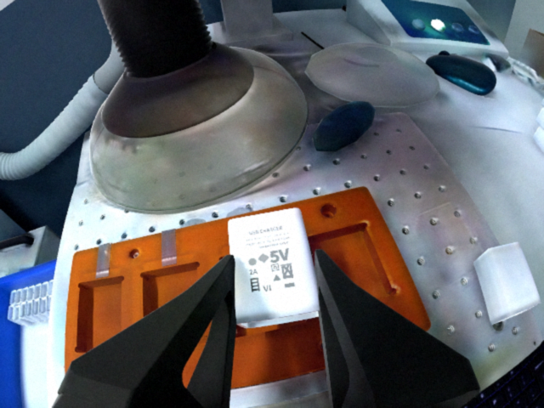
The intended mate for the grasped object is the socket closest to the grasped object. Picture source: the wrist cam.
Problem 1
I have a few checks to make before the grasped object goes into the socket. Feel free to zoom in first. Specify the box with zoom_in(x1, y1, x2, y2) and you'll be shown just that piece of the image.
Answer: zoom_in(180, 178, 410, 408)
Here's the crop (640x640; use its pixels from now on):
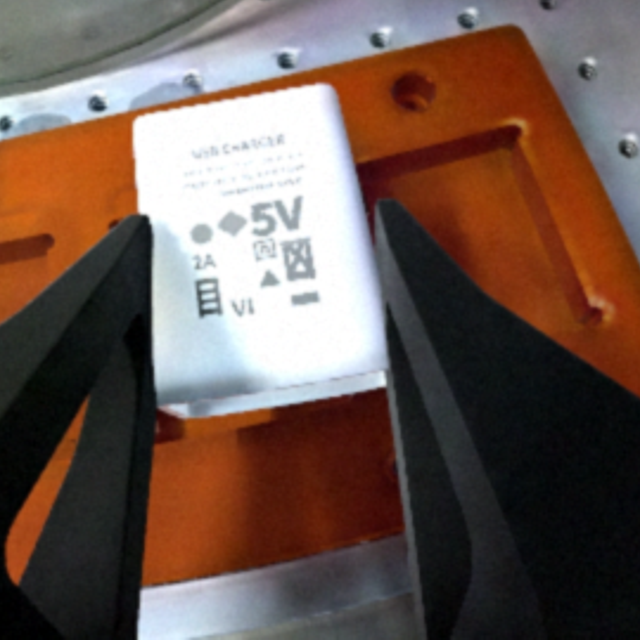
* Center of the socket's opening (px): (221, 307)
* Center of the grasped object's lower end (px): (265, 273)
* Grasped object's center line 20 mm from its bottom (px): (254, 239)
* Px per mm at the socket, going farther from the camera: 4.9
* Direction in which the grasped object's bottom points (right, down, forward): [0.09, 0.49, 0.86]
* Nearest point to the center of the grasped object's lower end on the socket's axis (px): (211, 280)
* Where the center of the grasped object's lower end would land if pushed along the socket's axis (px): (270, 301)
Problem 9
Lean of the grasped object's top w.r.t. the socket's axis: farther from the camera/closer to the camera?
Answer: Closer
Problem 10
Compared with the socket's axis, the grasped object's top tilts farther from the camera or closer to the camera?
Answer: Closer
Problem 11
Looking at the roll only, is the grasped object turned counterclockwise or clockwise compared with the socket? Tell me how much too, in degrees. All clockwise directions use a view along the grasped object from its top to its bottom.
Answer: Clockwise, 4°
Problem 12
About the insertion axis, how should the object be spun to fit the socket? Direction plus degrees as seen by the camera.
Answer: CCW 4°
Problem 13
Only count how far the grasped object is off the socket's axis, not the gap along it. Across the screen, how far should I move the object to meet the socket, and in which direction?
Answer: 9 mm to the left
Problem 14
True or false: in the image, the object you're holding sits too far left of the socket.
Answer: False
